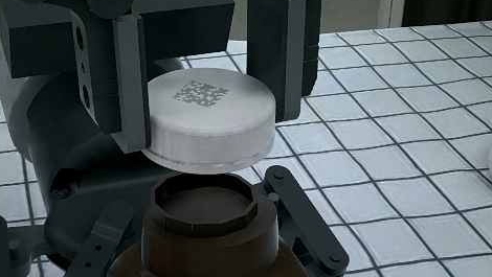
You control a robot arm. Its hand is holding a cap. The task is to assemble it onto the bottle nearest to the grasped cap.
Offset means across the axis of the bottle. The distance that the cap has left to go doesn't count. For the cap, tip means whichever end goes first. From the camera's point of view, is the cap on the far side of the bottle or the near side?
The near side
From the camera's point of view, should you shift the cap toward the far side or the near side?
The far side
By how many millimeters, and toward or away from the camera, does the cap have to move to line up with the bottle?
7.4 mm away from the camera.
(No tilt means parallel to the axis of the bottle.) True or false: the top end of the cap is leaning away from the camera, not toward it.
False
